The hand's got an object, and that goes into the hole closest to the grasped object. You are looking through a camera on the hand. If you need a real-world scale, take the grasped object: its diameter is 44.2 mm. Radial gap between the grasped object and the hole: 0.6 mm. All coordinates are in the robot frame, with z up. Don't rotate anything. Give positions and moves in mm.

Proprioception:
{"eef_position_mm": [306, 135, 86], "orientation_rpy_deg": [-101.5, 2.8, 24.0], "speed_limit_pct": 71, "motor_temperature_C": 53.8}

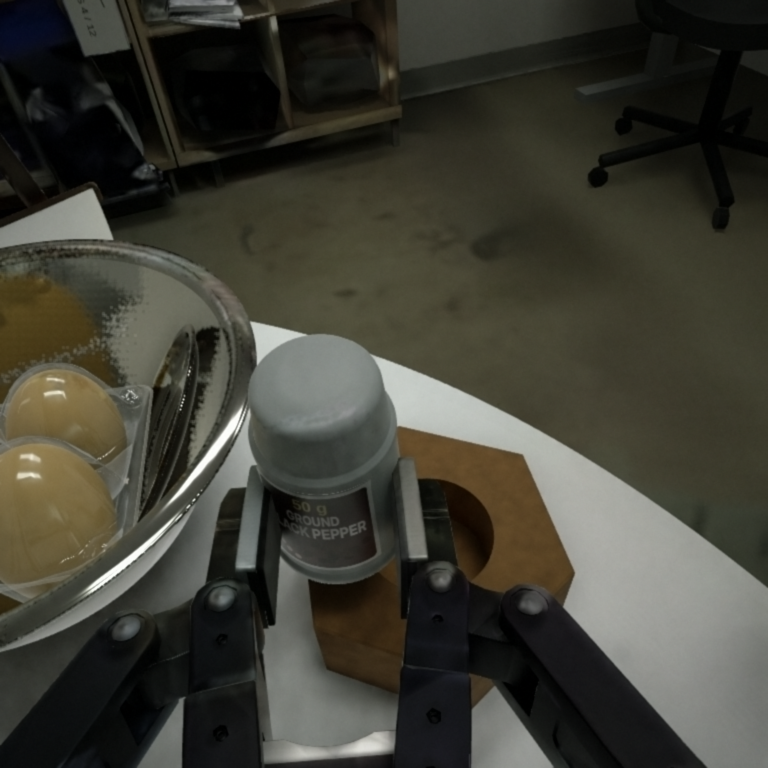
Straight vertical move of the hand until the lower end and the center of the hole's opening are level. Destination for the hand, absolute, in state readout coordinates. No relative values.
[306, 135, 62]
